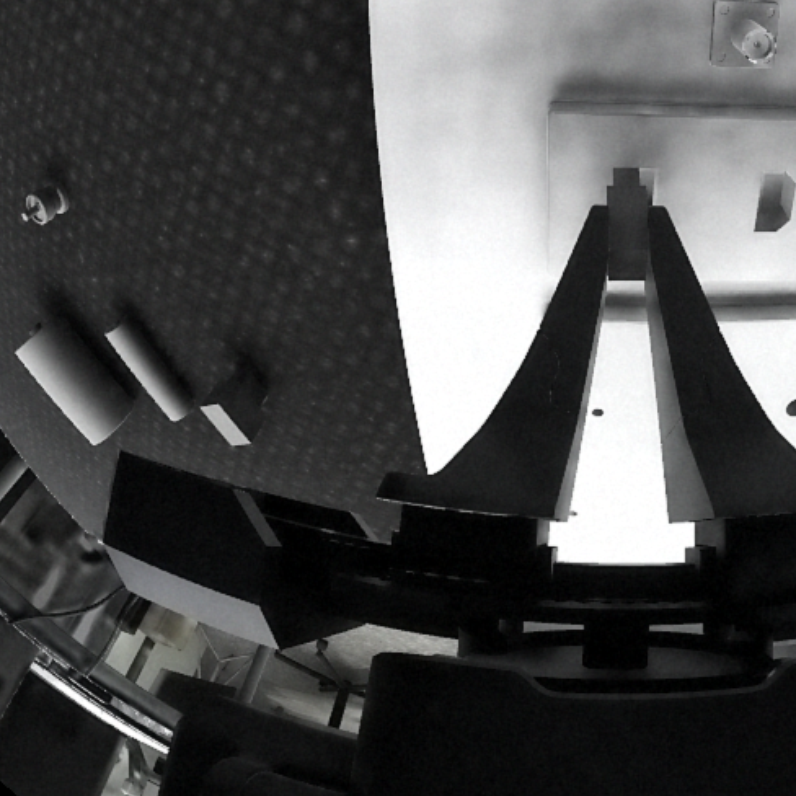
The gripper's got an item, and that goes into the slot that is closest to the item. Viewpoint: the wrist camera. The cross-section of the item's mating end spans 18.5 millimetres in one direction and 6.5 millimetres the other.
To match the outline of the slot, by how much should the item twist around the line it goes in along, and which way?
Clockwise, 3°.
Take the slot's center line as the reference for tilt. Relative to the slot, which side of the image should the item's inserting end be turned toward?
Left
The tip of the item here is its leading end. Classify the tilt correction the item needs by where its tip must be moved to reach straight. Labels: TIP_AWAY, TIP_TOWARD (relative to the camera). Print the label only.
TIP_AWAY
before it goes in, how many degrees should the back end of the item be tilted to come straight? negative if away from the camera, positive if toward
+12°
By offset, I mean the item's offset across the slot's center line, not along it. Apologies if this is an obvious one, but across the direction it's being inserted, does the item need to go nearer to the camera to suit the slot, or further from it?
further
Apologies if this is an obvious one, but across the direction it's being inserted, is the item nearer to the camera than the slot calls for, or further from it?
nearer
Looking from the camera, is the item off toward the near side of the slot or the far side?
Near side
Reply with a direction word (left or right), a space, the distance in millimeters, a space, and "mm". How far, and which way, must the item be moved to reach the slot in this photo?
right 4.4 mm
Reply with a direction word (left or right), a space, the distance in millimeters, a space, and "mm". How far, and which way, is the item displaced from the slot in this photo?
left 4.4 mm
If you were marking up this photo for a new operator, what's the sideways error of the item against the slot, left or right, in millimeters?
Left, 4.4 mm
